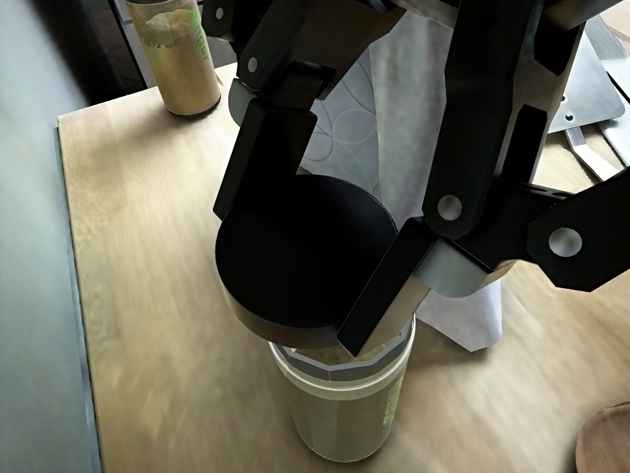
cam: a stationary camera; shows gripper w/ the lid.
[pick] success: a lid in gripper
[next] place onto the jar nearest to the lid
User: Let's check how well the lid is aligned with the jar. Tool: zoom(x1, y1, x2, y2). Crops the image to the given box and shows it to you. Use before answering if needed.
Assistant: zoom(110, 60, 490, 440)
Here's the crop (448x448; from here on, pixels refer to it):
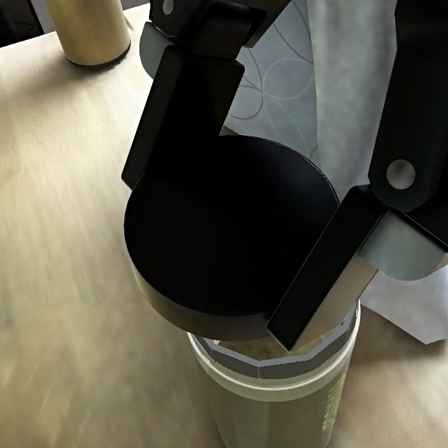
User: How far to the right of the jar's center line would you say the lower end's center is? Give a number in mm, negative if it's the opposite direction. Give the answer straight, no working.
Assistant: -8
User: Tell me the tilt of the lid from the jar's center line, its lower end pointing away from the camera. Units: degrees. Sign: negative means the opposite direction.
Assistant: 2
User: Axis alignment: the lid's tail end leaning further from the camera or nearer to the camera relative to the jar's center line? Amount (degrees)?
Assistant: Nearer, 2°
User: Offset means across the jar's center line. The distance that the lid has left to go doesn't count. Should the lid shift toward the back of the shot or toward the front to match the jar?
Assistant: Toward the front
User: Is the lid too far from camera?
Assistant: Yes
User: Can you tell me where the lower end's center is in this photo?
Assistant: [234, 244]
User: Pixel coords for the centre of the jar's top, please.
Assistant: [269, 279]
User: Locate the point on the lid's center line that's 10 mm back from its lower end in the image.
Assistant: [233, 221]
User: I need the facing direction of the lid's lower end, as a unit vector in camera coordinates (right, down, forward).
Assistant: [0.01, 0.59, 0.81]
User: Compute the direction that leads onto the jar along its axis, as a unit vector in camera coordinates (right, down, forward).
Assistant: [0.07, 0.61, 0.79]
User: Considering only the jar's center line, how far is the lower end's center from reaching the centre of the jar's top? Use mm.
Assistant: 6 mm
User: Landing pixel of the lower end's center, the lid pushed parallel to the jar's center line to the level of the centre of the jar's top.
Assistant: [236, 257]
